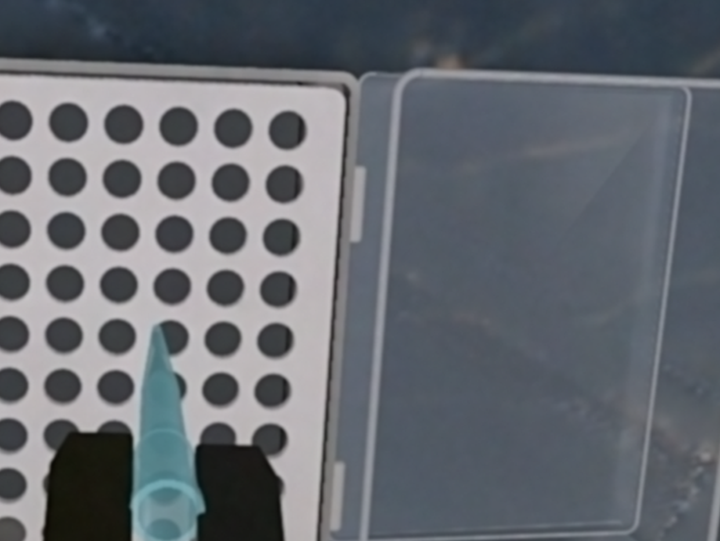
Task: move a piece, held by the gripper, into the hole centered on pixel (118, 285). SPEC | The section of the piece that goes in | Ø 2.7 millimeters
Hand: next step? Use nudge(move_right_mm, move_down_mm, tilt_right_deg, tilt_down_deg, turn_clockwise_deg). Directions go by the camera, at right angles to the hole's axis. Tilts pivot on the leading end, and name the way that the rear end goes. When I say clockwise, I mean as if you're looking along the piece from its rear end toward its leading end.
nudge(-6.9, -5.6, 1, -5, 0)
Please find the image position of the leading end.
[156, 327]
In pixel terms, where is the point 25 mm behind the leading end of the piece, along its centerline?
[159, 378]
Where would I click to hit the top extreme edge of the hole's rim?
[118, 266]
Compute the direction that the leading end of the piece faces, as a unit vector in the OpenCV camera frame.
[-0.03, -0.25, 0.97]
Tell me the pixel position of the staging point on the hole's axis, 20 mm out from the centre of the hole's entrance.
[119, 309]
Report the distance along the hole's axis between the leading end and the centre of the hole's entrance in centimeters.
Hard to tell from nearly end-on: roughly 0.40 to 2.60 cm. A look from the side would help.
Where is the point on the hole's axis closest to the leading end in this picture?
[118, 299]
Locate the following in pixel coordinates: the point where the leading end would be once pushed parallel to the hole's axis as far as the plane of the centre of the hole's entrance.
[154, 313]
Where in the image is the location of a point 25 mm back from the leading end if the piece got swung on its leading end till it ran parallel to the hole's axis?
[161, 366]
